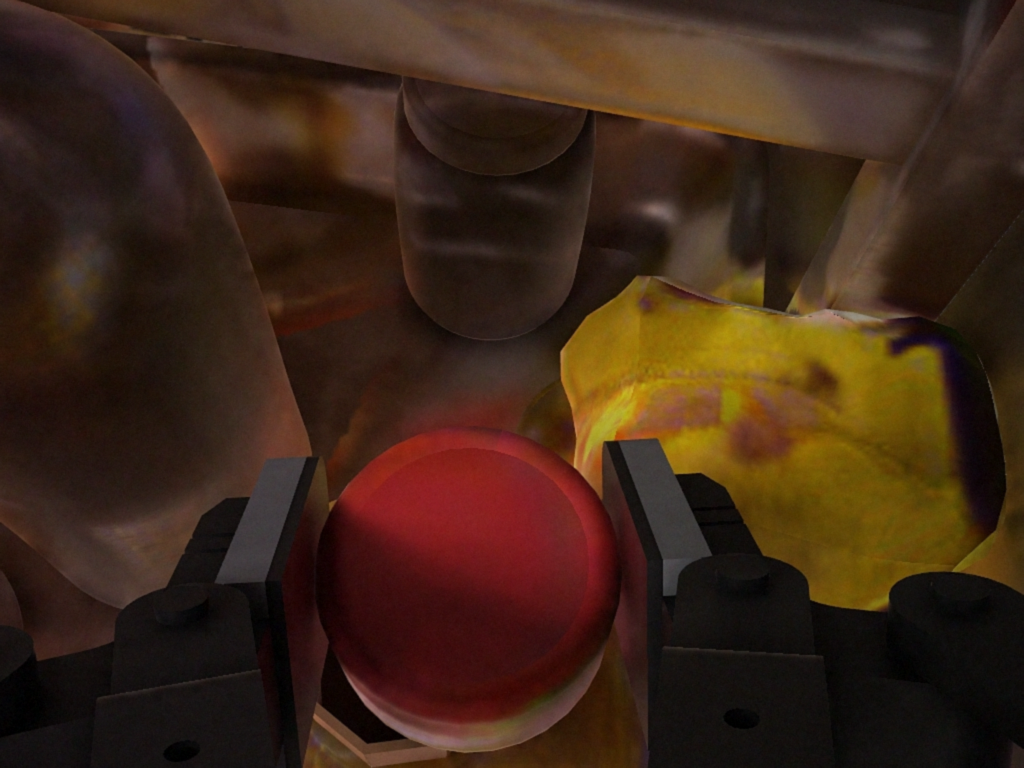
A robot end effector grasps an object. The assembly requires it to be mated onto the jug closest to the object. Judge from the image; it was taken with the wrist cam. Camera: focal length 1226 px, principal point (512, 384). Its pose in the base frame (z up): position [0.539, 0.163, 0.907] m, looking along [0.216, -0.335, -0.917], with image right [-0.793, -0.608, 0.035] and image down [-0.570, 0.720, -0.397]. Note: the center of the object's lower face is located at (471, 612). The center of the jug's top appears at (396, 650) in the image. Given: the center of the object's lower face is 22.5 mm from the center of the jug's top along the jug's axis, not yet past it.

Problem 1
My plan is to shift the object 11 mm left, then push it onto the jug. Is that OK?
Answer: Not yet. Swing the object's tail end 2° down in the image, pivoting on its lower end. Then make that move, and guide it straight on.

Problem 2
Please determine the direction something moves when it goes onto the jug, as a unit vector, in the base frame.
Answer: [0.00, 0.00, -1.00]

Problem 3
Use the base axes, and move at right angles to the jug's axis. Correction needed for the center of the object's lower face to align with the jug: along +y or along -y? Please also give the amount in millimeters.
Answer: +y, 7 mm

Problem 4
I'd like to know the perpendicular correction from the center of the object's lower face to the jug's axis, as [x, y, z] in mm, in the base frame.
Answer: [8.4, 7.1, 0.0]

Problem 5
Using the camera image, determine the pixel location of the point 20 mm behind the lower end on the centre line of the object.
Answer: (469, 566)

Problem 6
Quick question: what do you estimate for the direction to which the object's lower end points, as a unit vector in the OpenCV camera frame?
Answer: [-0.02, 0.44, 0.90]

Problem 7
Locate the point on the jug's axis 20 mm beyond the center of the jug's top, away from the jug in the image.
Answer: (388, 620)

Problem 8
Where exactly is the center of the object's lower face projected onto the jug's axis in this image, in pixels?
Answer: (387, 616)

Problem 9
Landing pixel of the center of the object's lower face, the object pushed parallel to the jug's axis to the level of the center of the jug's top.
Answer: (471, 647)

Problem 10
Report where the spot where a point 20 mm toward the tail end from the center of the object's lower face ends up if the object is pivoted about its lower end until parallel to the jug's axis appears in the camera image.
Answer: (472, 573)
